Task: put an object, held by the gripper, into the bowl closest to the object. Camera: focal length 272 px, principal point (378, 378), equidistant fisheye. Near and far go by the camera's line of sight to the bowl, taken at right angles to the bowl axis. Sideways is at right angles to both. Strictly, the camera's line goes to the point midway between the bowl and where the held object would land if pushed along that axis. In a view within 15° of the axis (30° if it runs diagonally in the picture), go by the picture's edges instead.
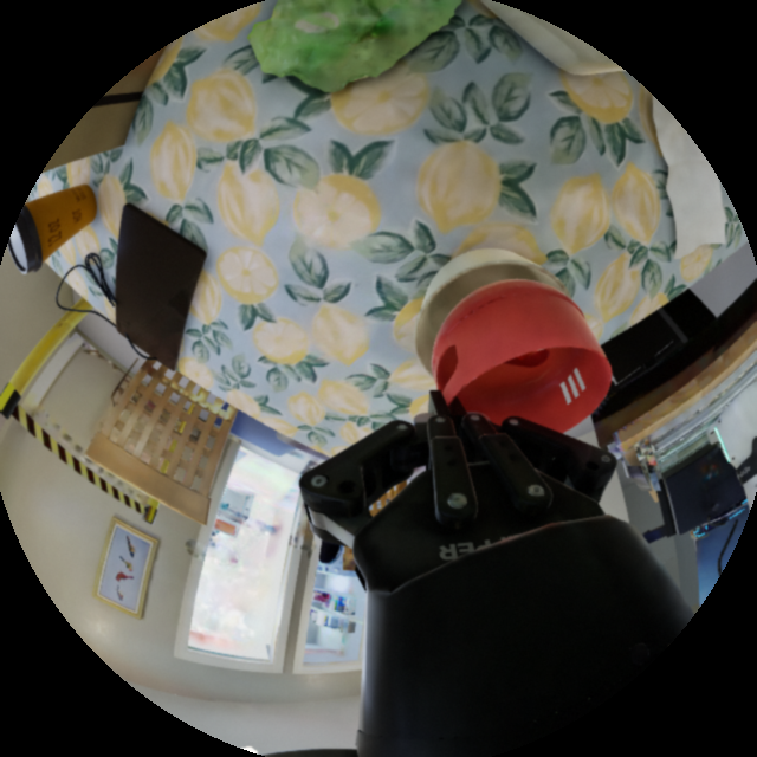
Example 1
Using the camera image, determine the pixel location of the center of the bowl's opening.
(499, 340)
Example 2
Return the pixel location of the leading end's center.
(504, 336)
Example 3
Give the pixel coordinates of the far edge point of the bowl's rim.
(516, 388)
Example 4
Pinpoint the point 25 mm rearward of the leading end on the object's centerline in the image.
(513, 360)
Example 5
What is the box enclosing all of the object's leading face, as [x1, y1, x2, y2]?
[439, 278, 564, 379]
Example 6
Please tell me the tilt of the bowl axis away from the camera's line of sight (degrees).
42
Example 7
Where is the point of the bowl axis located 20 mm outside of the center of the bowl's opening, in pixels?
(504, 356)
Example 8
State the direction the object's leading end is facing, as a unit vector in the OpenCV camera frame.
[0.04, -0.78, 0.62]
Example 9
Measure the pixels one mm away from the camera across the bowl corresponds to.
0.9
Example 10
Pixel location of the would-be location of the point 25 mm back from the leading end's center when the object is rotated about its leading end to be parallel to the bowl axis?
(512, 358)
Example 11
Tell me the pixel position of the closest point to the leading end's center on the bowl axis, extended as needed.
(502, 349)
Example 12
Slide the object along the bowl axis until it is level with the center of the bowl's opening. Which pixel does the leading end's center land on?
(501, 327)
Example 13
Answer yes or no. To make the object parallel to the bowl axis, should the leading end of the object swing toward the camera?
No
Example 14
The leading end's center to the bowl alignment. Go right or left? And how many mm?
5.4 mm left
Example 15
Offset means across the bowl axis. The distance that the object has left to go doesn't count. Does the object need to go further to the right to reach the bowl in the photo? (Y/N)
N
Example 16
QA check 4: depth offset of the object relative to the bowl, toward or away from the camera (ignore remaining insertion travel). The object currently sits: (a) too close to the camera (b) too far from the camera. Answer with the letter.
a
